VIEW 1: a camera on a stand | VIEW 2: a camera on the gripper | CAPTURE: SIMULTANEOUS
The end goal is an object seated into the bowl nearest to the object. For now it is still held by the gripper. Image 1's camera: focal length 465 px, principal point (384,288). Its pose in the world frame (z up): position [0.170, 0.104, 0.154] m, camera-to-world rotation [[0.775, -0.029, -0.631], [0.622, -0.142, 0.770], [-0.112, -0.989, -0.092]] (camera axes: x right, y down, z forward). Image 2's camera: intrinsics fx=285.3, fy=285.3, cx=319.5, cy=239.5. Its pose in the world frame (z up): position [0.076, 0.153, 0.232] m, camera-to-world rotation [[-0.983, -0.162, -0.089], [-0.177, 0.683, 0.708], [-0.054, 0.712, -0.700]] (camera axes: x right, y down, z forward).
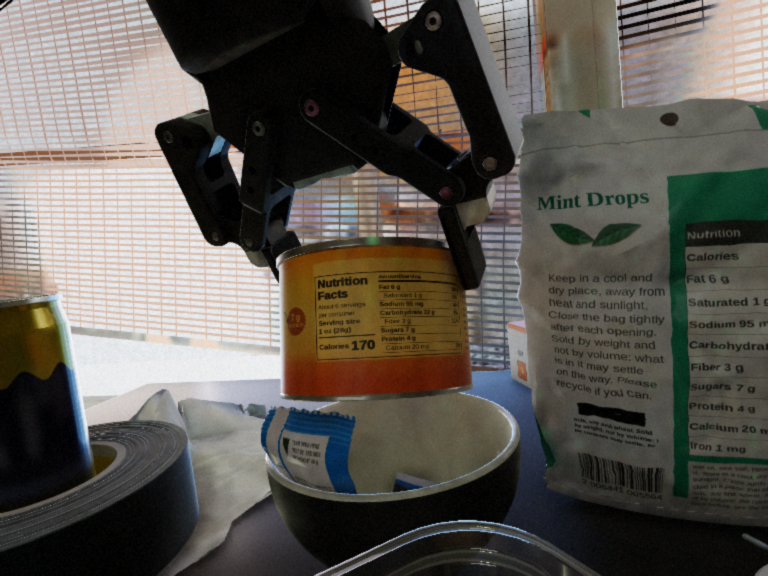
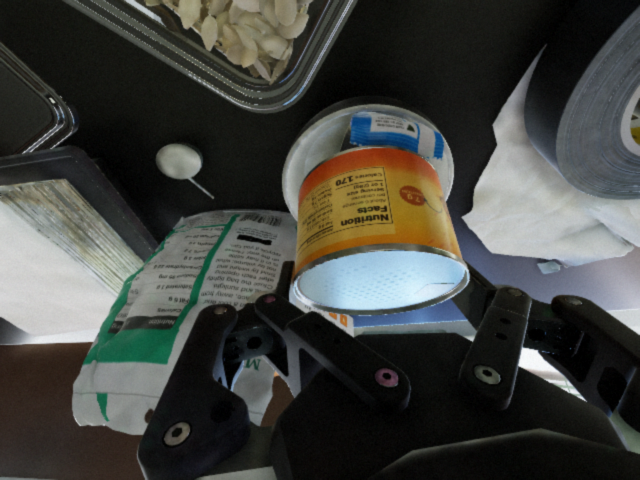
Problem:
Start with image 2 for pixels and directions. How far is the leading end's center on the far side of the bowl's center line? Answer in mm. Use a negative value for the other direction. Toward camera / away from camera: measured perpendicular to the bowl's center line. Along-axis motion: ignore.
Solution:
-10.7

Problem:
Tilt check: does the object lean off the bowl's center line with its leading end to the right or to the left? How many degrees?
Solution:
0.7° left

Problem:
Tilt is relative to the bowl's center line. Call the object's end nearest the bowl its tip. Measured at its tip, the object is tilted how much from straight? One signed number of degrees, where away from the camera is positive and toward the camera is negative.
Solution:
-13.8°

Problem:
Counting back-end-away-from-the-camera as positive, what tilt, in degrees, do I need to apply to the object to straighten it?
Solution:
-13.8 degrees

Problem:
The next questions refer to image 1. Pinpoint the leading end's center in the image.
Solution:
(377,391)

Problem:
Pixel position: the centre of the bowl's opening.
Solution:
(391,429)

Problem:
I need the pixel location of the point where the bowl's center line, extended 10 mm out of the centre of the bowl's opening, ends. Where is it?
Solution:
(388,409)

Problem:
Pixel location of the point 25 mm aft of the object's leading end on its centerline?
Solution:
(374,334)

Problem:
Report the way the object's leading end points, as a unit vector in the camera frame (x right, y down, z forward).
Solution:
[0.05, 0.99, -0.14]

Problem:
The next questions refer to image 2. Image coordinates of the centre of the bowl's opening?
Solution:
(365,192)

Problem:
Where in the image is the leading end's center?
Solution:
(366,199)

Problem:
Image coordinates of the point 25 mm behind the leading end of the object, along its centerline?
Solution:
(370,233)

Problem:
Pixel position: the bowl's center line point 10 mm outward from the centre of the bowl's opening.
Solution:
(365,200)

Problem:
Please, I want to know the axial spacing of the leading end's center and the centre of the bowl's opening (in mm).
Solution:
22.3

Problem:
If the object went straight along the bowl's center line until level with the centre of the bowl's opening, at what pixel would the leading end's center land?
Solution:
(364,178)

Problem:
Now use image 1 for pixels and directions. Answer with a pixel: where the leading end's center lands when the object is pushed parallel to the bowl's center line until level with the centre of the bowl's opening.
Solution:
(382,439)

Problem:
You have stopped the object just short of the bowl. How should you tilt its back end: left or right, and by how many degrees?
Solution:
Left, 4.0°

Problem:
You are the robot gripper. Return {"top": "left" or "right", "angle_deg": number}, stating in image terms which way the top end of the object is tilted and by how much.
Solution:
{"top": "right", "angle_deg": 4.0}

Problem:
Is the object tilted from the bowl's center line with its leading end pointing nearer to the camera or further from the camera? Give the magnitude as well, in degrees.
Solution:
13.3° nearer

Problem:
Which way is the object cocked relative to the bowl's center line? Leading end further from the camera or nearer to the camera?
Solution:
nearer
